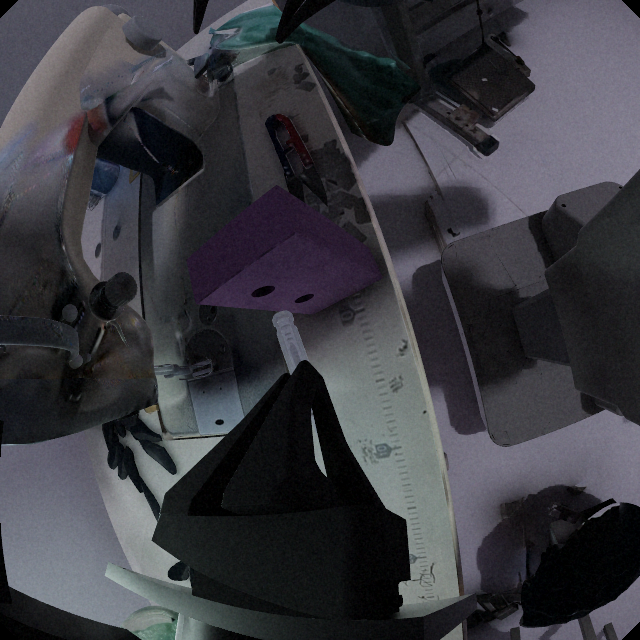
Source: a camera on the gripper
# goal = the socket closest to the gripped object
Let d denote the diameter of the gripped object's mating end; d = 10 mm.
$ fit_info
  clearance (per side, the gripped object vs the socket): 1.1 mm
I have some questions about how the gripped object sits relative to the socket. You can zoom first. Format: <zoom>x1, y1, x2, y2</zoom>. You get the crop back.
<zoom>210, 270, 330, 390</zoom>
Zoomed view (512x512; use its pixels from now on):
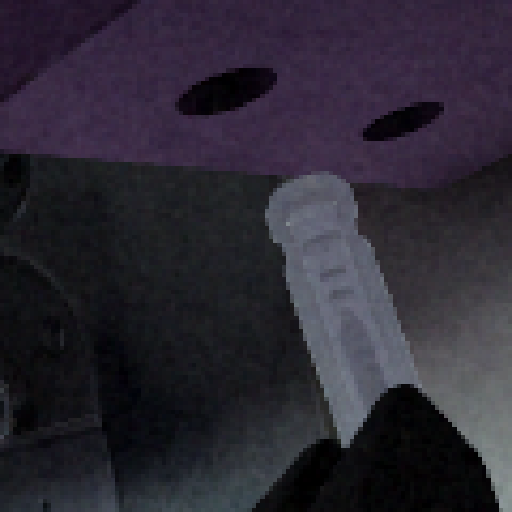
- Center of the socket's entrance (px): [227, 92]
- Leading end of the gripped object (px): [302, 186]
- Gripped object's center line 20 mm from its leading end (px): [361, 355]
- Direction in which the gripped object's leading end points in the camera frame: [-0.34, -0.91, 0.22]
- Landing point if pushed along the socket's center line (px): [263, 73]

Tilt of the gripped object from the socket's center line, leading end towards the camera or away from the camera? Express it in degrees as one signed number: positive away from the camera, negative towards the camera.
0

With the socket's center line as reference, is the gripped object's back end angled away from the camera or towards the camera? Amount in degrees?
0°

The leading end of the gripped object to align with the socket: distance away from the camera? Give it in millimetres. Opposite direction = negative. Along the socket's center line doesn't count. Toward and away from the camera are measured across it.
2
